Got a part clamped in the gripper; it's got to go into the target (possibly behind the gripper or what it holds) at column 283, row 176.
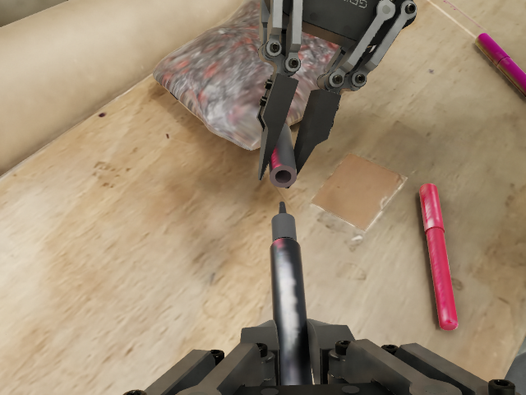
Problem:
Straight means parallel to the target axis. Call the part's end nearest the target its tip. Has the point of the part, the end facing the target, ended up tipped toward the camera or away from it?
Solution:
Toward the camera

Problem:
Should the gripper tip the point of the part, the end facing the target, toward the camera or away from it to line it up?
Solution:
Away from it

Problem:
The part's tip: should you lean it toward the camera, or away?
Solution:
away

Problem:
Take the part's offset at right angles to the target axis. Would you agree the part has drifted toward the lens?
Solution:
Yes

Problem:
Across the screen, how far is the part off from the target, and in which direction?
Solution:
2.0 mm to the left

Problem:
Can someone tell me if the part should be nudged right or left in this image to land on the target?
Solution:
It should be nudged right.

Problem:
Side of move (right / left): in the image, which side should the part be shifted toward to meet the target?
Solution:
Right
